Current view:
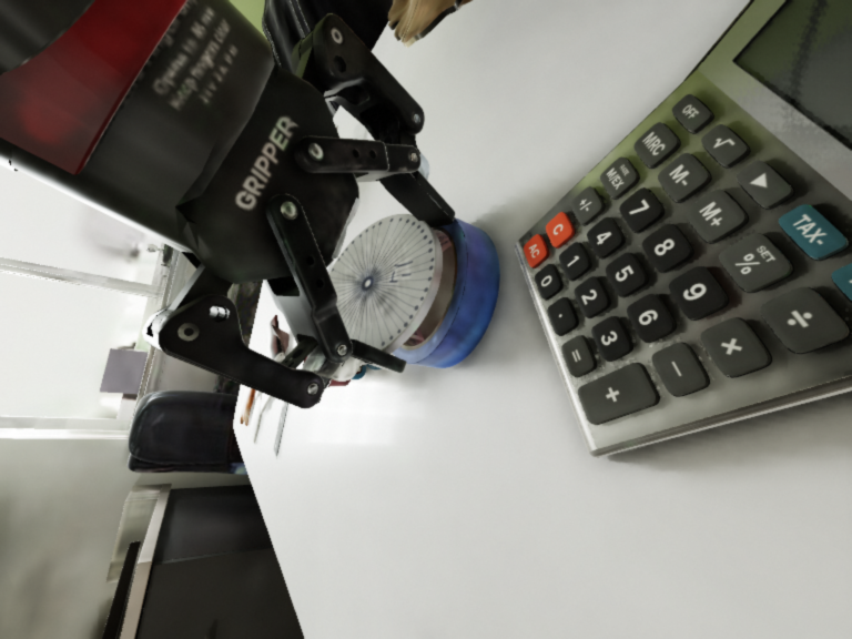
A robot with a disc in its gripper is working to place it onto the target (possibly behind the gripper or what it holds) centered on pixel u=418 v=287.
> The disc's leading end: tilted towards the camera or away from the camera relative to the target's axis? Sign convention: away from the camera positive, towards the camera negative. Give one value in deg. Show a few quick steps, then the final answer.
Leading end at (377, 288)
10 mm back along its center line: (366, 281)
If it were straight, that would be at (363, 284)
The difference has a component of 1.4 px towards the camera
At about 0.57 px/mm, that's 1.4 / 0.57 = 2.5 mm
Its back end leans asin(2.5 / 10) = 14° that way, so its leading end points away from the camera
Final answer: 14
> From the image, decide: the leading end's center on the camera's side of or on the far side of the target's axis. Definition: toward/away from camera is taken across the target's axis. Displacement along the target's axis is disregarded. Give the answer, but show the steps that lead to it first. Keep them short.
Leading end at (377, 288), target at (418, 287)
Gap along the axis ≈ 20.8 mm
Pushed straight on, it lands at (405, 296)
Its miss has a component of 10.2 px away from the camera
Scale that way ≈ 0.72 px/mm
Offset = 10.2 / 0.72 = 14.2 mm
Final answer: Far side
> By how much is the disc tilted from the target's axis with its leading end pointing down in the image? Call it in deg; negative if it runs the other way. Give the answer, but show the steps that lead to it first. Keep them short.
Leading end at (377, 288)
10 mm back along its center line: (366, 281)
If it were straight, that would be at (363, 284)
The difference has a component of 3.9 px up in the image
At about 1.6 px/mm, that's 3.9 / 1.6 = 2.4 mm
Its back end leans asin(2.4 / 10) = 14° that way, so its leading end points down in the image
Final answer: 14
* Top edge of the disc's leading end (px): (412, 220)
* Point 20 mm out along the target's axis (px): (390, 279)
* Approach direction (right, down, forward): [0.83, 0.20, 0.52]
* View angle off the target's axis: 61 degrees
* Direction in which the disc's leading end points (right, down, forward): [0.59, 0.37, 0.72]
